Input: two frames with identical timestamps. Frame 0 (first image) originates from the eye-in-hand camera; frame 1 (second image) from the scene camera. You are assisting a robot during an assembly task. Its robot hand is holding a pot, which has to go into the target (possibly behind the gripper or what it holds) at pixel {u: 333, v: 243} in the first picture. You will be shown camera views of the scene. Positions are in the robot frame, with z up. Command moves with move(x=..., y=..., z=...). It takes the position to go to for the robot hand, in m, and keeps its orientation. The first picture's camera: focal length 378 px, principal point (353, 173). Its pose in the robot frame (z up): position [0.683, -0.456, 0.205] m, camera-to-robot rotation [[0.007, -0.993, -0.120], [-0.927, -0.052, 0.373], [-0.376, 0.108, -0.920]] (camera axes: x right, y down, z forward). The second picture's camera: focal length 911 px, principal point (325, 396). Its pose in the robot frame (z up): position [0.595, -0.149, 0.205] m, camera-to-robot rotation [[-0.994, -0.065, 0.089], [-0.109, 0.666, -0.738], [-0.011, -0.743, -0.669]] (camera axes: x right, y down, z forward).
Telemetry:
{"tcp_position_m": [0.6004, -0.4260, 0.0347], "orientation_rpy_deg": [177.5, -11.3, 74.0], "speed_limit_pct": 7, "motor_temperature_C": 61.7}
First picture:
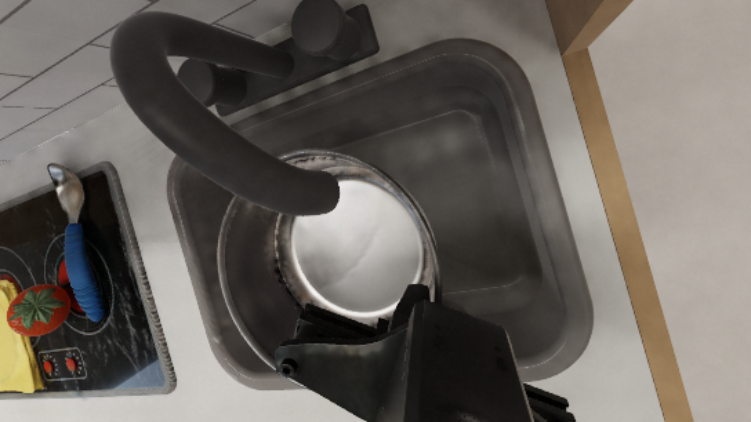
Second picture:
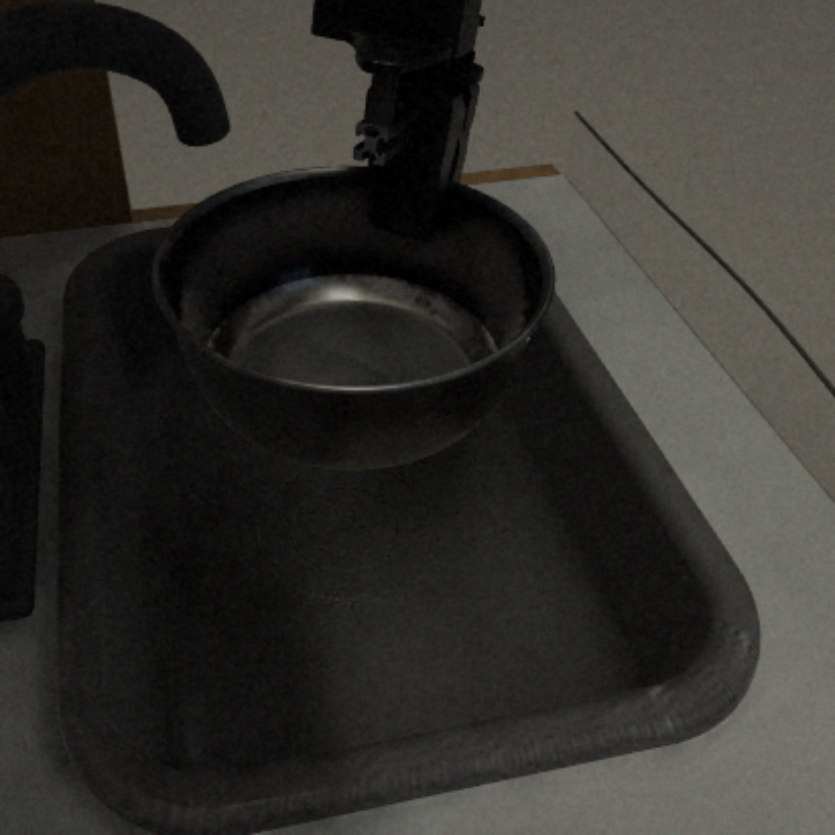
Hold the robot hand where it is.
move(x=0.6004, y=-0.4260, z=0.0347)
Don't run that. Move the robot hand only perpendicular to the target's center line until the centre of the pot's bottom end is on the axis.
move(x=0.6011, y=-0.4134, z=0.0347)
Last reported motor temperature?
61.7 C
